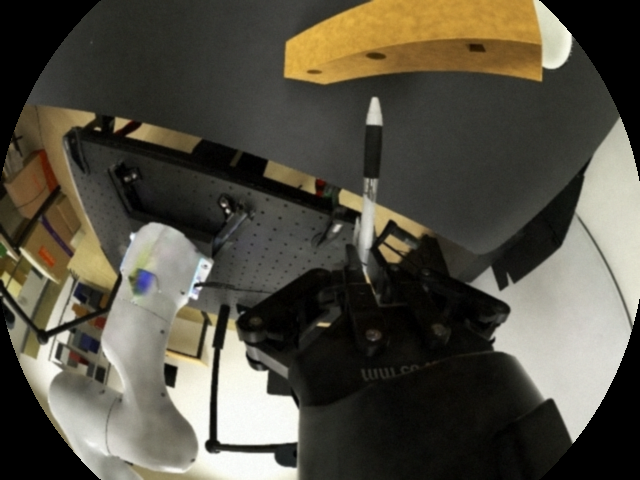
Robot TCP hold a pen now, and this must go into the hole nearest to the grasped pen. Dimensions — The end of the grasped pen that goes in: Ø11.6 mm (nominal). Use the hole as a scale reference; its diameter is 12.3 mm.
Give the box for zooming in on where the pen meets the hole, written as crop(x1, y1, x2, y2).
crop(300, 20, 460, 180)
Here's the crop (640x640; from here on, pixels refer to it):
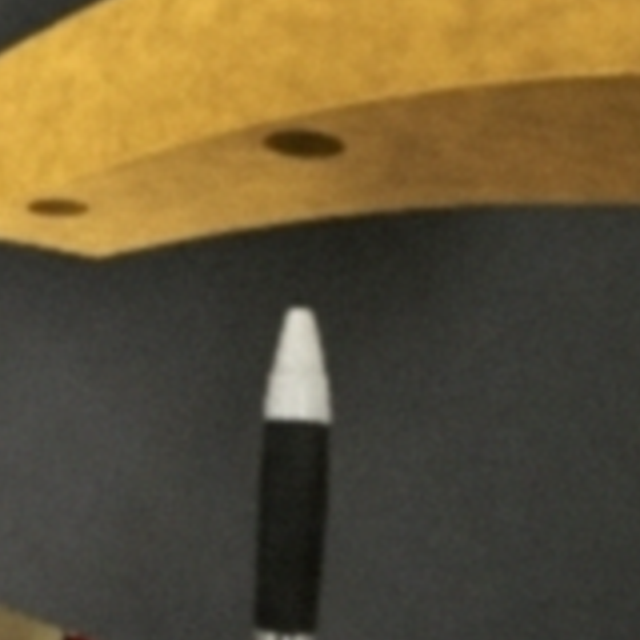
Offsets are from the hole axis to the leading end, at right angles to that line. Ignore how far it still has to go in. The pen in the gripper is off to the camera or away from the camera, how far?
Away from the camera, 9 mm.
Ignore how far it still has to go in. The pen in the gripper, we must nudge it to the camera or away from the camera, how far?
To the camera, 9 mm.
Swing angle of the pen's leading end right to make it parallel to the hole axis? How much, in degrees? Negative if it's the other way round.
1
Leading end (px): (300, 310)
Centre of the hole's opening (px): (304, 144)
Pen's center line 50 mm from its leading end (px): (286, 610)
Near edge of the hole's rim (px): (304, 130)
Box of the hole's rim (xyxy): [262, 130, 345, 158]
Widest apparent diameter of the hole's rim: 83 px
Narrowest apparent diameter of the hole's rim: 27 px
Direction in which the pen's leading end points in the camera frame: [0.01, -0.89, -0.45]
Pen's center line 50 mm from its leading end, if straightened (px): (280, 610)
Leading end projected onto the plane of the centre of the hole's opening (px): (304, 164)
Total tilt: 1°
